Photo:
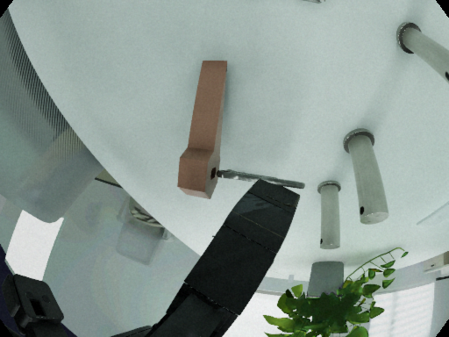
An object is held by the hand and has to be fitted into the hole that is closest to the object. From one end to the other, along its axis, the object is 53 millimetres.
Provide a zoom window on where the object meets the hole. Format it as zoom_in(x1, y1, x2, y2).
zoom_in(180, 140, 280, 240)
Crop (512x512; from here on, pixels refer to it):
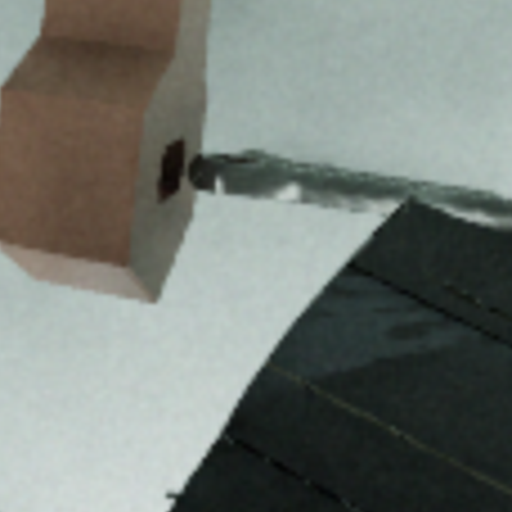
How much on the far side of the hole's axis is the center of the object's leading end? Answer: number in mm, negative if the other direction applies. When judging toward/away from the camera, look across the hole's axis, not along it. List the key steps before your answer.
Leading end at (188, 168), hole at (172, 169)
Gap along the axis ≈ 1.1 mm
Pushed straight in, it lands at (179, 167)
Its miss has a component of 6.7 px away from the camera
Scale that way ≈ 2.06 px/mm
Offset = 6.7 / 2.06 = 3.3 mm
=> 3.3
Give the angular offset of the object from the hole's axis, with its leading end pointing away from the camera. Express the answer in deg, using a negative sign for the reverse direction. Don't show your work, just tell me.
-1
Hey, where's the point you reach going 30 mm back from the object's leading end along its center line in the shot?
(442, 207)
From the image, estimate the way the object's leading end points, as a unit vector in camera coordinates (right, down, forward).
[-0.97, -0.14, 0.18]
